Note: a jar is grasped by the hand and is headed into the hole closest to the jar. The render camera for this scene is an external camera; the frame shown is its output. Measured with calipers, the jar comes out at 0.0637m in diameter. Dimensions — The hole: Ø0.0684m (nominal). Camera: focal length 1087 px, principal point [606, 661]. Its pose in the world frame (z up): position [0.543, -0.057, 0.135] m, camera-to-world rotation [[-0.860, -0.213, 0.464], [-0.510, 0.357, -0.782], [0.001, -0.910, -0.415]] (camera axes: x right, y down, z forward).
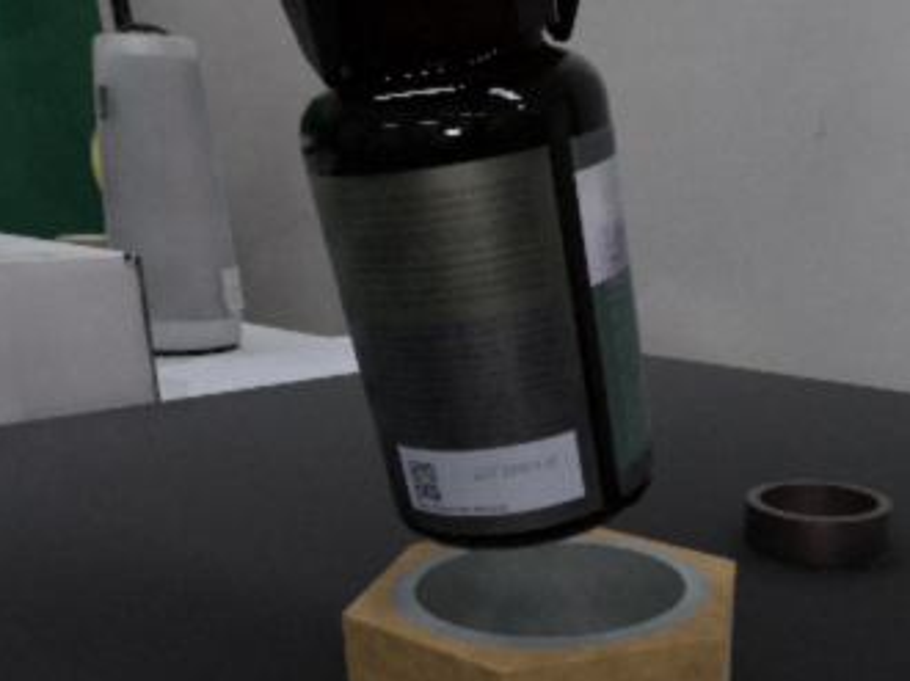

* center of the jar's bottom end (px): [528, 497]
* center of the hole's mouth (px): [550, 584]
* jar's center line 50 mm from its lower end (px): [488, 292]
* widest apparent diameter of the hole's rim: 271 px
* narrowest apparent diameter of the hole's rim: 95 px
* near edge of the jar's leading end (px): [532, 552]
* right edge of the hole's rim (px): [684, 581]
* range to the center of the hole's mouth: 27.7 cm
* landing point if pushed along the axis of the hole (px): [531, 582]
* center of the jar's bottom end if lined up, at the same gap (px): [548, 499]
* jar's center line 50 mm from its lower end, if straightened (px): [522, 283]

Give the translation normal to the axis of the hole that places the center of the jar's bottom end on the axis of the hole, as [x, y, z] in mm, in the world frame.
[-5.0, -1.4, 0.0]

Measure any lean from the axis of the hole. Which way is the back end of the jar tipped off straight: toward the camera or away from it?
The back end is tipped toward the camera.

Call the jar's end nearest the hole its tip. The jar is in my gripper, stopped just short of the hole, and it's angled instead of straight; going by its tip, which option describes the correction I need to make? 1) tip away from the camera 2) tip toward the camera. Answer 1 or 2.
2

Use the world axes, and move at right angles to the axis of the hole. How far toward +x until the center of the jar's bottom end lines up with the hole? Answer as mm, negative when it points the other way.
-5.0

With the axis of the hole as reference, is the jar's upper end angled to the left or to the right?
left

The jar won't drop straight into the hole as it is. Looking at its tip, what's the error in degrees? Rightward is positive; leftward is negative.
+9°

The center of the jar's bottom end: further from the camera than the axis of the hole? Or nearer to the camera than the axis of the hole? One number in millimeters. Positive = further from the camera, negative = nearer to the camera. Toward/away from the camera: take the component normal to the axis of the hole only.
1.6

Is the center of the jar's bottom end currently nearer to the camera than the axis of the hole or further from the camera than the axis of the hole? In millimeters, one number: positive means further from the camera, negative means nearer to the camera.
1.6

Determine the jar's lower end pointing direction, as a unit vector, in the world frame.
[-0.04, -0.20, -0.98]
